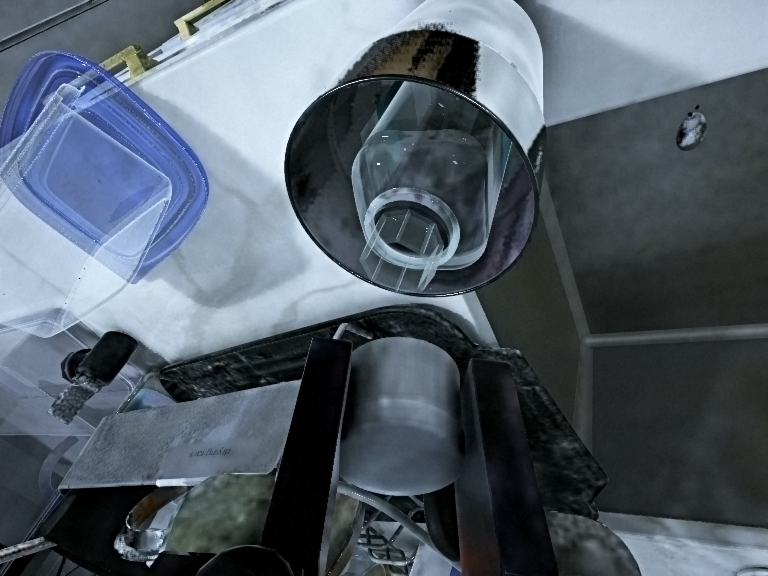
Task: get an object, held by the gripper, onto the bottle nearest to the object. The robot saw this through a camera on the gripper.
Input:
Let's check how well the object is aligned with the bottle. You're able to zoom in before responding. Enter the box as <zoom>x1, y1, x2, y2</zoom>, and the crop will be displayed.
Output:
<zoom>280, 190, 590, 500</zoom>
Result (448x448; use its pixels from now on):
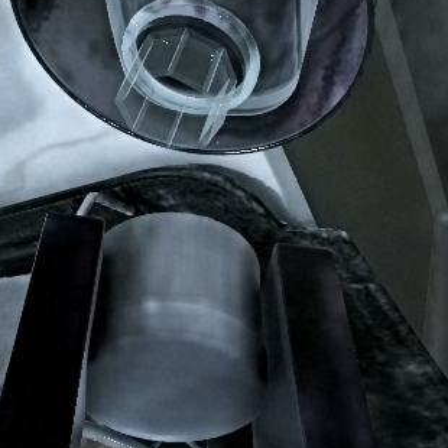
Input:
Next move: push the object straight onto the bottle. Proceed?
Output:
No. Swing the object's tail end 12.3° left and 8.5° farther from the camera, pivoting on its leading end. Move the object 8.9 mm left. Then guide it straight on.
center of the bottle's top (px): (168, 111)
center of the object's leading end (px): (173, 269)
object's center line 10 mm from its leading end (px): (171, 331)
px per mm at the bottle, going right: 6.2
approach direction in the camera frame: [0.29, -0.69, 0.66]
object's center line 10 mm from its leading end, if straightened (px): (152, 333)
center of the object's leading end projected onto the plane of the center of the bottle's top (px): (218, 133)
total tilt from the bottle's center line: 15.0°
